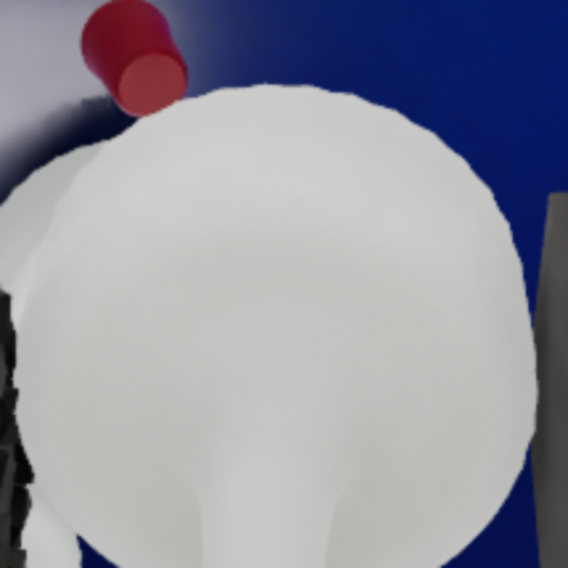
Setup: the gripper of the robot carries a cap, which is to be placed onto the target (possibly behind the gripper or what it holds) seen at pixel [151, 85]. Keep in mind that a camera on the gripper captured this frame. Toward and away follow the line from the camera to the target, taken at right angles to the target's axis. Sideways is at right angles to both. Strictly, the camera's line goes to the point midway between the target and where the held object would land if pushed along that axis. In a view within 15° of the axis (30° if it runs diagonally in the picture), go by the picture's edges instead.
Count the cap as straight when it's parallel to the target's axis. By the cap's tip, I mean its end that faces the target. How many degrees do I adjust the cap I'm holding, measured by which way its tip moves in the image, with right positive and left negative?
-17°
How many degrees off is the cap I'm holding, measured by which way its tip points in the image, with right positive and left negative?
17°
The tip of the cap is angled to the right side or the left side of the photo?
It is angled to the right side.
